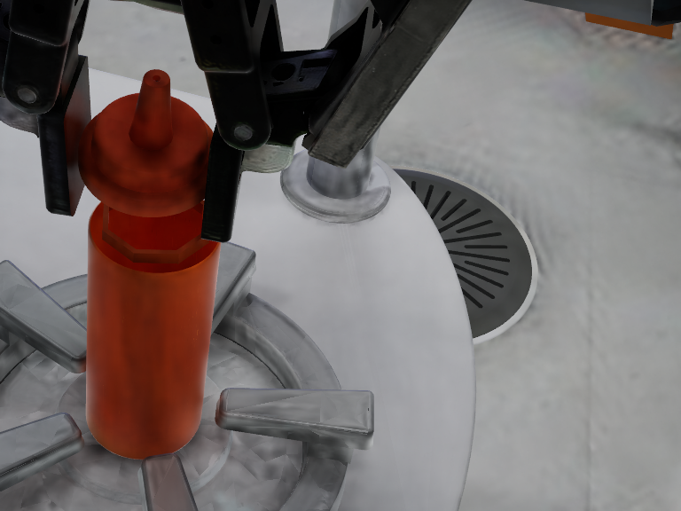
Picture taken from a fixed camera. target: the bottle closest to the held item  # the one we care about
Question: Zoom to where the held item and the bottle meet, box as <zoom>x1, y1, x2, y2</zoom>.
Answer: <zoom>30, 0, 320, 290</zoom>
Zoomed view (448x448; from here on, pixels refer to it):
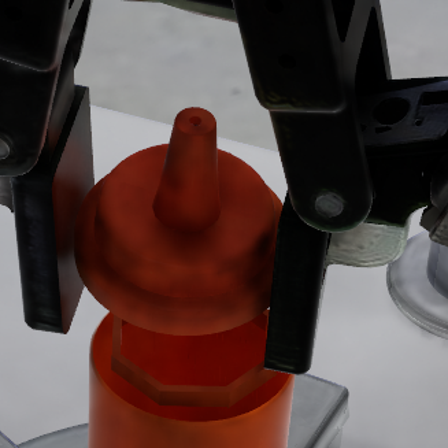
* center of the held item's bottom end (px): (184, 253)
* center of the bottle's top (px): (194, 334)
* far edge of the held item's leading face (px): (187, 172)
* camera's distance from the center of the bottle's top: 32.2 cm
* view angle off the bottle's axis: 47°
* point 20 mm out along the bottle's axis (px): (198, 245)
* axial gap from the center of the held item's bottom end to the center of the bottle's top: 18.1 mm
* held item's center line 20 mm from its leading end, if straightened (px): (187, 156)
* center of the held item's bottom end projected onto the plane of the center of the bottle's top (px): (181, 333)
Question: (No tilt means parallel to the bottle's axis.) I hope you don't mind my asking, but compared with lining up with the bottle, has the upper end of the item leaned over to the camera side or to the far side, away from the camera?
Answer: Camera side
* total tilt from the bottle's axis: 9°
